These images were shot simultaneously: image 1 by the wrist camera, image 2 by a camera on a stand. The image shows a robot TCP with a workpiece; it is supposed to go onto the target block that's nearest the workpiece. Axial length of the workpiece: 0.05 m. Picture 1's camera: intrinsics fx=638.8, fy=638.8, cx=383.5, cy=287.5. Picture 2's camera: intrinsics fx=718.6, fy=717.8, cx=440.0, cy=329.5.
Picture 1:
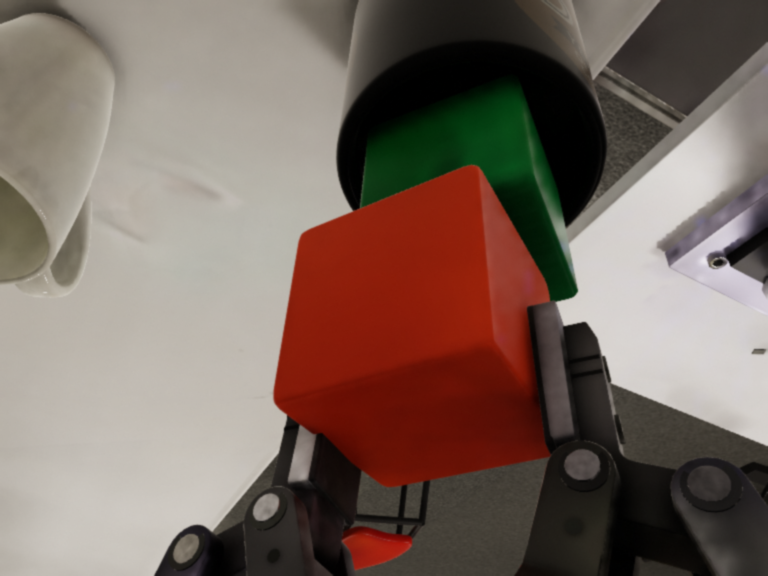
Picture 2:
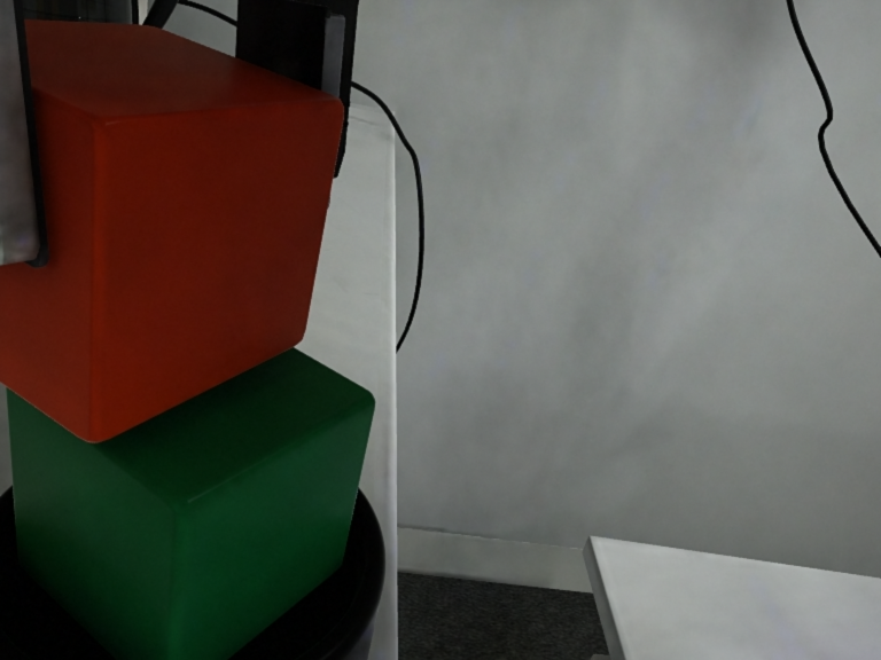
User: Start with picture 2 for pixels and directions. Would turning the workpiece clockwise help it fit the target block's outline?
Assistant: Yes.

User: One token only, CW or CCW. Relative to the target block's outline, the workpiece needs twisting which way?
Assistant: CW

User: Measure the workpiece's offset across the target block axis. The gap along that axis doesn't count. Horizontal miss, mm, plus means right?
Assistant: -15.0 mm

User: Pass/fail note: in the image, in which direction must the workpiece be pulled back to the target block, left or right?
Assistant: Right

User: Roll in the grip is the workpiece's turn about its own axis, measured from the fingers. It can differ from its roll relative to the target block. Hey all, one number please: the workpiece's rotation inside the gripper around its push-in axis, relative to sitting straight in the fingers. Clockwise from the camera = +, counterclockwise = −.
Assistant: -7°

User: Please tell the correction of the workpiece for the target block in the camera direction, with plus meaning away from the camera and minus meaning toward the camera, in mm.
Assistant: -6.6 mm

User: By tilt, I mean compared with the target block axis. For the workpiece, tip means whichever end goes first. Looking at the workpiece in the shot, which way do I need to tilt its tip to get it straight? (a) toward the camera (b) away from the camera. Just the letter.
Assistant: a

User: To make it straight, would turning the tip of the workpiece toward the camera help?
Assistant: Yes
